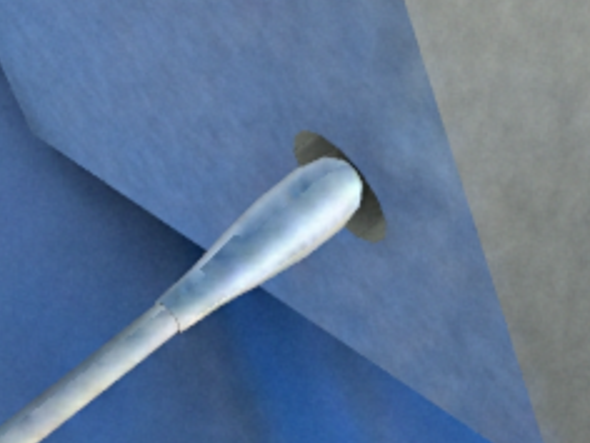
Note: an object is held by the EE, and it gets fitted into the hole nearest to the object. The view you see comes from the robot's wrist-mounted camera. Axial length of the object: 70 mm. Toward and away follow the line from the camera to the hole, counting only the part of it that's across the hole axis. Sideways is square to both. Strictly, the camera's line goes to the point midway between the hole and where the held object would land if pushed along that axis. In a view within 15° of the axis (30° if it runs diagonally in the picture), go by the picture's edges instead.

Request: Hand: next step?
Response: Swing the object's tail end 3° farther from the camera, pivoting on its leading end. Shift the object 8.9 mm farther from the camera. Then push it straight in.

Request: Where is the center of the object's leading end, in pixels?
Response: [351, 172]

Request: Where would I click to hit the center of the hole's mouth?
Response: [339, 186]

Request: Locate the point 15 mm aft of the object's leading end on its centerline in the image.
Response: [167, 318]

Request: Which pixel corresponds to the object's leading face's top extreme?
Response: [331, 147]

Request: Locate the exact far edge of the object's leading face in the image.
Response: [341, 181]

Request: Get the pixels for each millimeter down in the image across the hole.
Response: 15.3

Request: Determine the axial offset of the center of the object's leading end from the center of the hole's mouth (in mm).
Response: 2.3

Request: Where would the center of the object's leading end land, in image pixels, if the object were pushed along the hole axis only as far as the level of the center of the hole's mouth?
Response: [378, 151]

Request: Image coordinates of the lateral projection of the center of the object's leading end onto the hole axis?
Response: [313, 207]

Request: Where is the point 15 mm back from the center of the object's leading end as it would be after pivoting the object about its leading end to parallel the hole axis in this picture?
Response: [163, 320]
